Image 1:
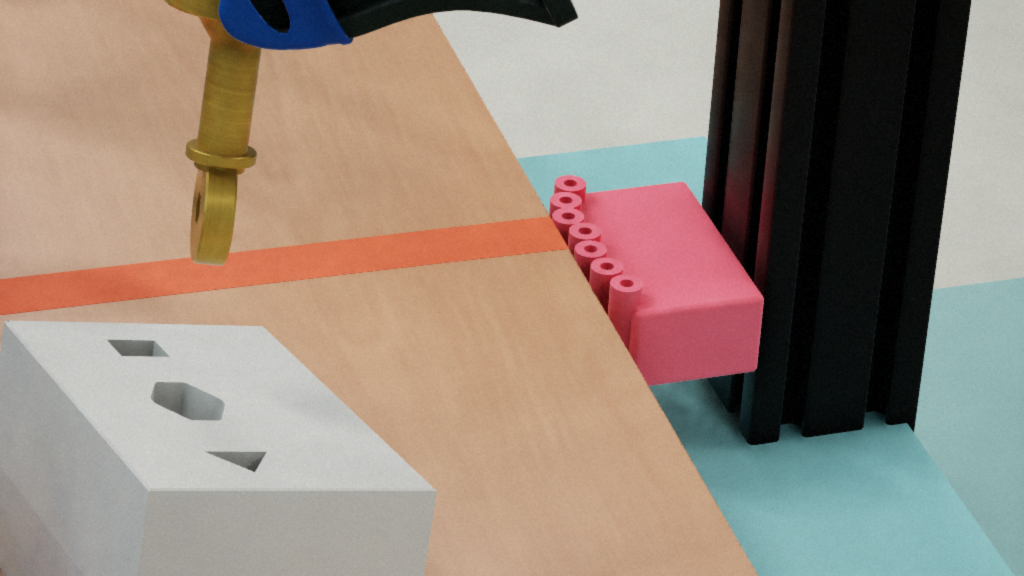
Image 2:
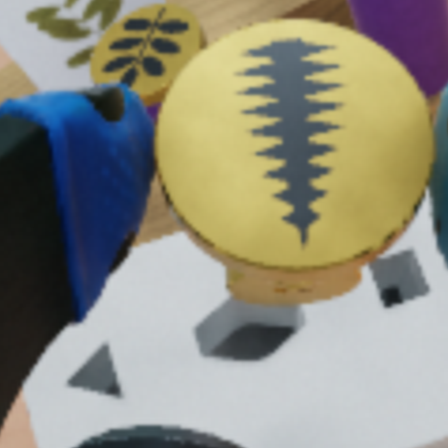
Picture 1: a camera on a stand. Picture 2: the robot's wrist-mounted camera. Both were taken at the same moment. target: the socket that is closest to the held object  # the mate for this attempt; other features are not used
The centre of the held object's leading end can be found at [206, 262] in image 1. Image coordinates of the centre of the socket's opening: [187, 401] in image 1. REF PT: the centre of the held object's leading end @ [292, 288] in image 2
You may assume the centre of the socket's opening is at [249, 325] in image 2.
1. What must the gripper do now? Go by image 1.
Move the held object 10.7 mm nearer to the camera. Then push it straight in.
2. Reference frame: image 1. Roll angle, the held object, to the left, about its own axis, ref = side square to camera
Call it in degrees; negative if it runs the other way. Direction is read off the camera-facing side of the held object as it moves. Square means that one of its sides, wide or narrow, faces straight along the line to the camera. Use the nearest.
-6.9
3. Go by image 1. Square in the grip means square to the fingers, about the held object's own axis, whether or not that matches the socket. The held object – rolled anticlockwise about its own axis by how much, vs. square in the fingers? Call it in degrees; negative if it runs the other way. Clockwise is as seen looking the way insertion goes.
+5.4
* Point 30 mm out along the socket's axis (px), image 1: [203, 289]
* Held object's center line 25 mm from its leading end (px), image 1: [219, 168]
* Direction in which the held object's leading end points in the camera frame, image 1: [-0.15, 0.95, 0.28]
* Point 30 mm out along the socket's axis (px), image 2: [245, 292]
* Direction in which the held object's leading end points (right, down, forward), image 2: [0.01, 0.30, 0.95]
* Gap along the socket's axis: 34.2 mm
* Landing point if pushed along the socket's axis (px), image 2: [290, 327]
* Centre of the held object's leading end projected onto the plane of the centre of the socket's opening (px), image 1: [189, 388]
